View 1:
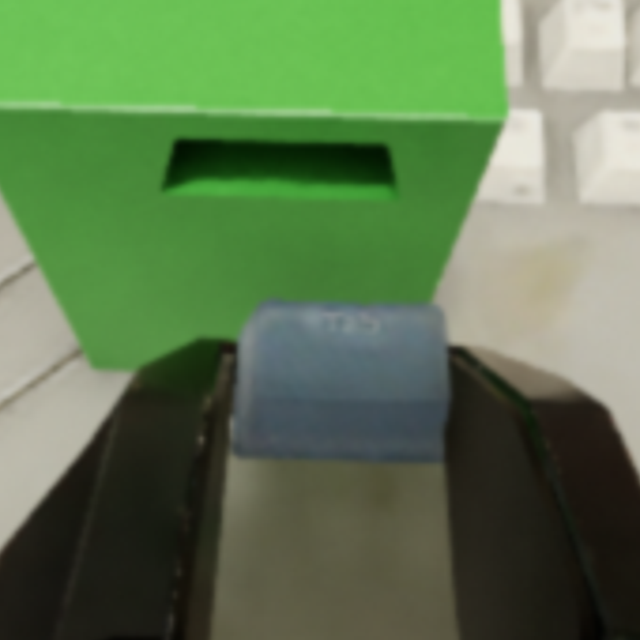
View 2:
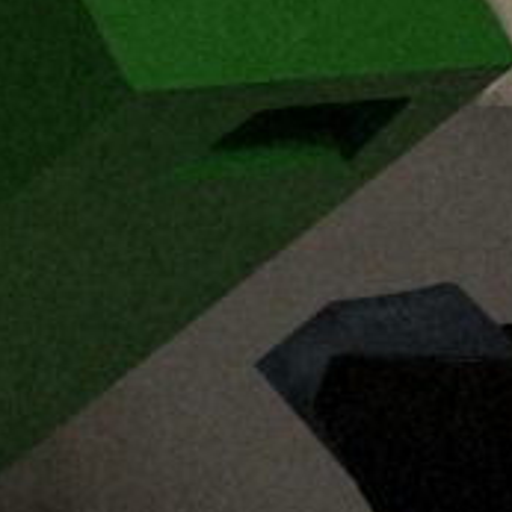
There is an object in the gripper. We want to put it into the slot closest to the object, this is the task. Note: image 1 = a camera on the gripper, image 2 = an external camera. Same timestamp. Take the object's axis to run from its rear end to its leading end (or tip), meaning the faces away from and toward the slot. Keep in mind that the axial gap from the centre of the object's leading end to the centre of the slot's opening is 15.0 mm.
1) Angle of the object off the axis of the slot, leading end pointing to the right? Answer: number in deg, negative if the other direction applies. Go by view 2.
-10

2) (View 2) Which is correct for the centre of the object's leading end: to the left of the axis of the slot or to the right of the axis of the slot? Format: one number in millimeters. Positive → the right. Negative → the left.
-3.0

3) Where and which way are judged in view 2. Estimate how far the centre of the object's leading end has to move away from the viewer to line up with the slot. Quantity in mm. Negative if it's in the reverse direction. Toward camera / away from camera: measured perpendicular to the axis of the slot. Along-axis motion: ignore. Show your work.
View 2: leading end at (361, 316), slot at (297, 138)
View 1: leading end at (347, 316), slot at (280, 170)
Let g be the gap along the axis, d the offset away from view 2's camera, and s the offset to the right in view 2
s ≈ -3.0 mm
In view 2 it looks 17.9 mm out along the axis: 0.96 g + 0.28 d = 17.9
In view 1 it looks 9.0 mm across the axis (right is positive): 0.85 d + 0.53 s = 9.0
Solving: g = 15.0 mm, d = 12.5 mm
Final answer: -12.5

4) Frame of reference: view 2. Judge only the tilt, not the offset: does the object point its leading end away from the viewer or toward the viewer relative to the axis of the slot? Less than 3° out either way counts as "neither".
away

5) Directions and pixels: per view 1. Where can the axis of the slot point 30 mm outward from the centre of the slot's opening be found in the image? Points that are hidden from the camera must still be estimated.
(272, 404)

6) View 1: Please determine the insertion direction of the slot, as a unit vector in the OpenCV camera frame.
[0.04, -0.94, 0.34]

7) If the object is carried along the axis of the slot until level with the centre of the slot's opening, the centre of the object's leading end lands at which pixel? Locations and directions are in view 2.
(287, 184)

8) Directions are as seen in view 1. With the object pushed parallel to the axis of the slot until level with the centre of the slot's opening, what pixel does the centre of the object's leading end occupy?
(347, 211)
